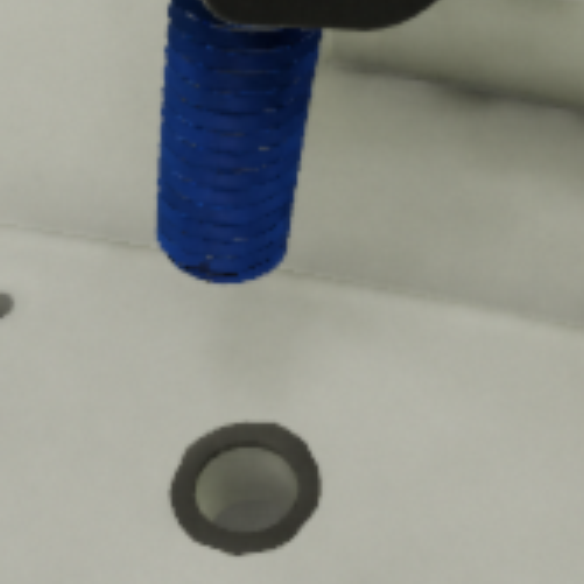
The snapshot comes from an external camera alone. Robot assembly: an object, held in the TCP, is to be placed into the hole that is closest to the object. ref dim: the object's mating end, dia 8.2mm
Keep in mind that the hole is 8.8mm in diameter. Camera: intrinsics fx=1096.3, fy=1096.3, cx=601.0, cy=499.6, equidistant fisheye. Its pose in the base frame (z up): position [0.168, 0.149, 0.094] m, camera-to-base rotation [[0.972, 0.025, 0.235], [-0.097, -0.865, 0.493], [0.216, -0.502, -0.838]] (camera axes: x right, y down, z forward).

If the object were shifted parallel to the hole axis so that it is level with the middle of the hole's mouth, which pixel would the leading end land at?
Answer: (245, 485)
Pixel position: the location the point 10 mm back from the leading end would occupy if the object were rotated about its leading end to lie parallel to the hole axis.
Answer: (214, 113)
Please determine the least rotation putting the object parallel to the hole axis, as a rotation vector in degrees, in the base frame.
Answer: [4, -6, 0]
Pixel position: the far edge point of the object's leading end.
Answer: (218, 194)
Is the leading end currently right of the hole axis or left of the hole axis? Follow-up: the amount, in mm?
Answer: 0.1 mm left
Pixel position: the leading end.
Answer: (221, 238)
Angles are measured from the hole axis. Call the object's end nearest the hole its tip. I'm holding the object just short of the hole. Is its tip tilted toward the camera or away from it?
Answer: Toward the camera.
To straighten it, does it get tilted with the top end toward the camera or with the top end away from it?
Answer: Top toward
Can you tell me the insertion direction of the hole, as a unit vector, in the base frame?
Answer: [0.00, 0.00, -1.00]
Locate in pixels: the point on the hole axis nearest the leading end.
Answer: (223, 238)
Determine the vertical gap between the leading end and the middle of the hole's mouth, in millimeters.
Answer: 29.5
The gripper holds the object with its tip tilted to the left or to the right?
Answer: The tip is tilted to the left.
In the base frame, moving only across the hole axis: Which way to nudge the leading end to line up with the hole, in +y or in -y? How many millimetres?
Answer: 0.0 mm
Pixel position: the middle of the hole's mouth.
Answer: (246, 485)
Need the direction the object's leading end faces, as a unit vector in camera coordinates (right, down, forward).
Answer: [-0.31, 0.56, 0.77]
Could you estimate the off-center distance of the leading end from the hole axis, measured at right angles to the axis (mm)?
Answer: 0.1
